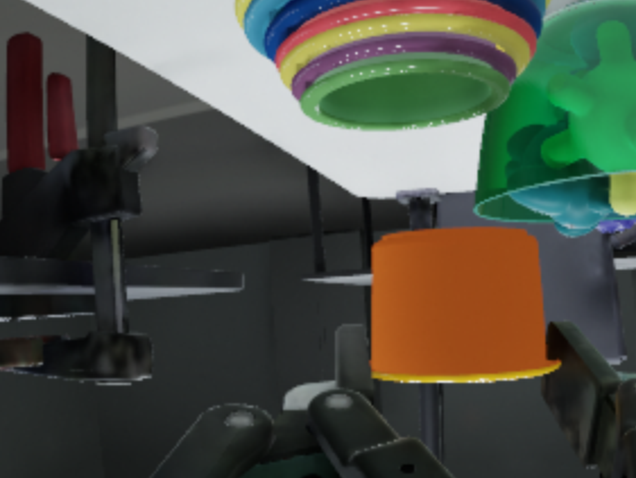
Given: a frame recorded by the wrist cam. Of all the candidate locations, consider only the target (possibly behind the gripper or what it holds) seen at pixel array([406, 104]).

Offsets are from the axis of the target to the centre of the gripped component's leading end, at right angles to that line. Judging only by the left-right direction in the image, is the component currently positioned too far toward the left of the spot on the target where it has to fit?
No
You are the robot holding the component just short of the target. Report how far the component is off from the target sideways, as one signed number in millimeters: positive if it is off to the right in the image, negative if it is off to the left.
+9 mm
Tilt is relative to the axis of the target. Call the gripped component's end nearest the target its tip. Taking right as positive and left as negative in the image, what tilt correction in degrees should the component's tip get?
-2°
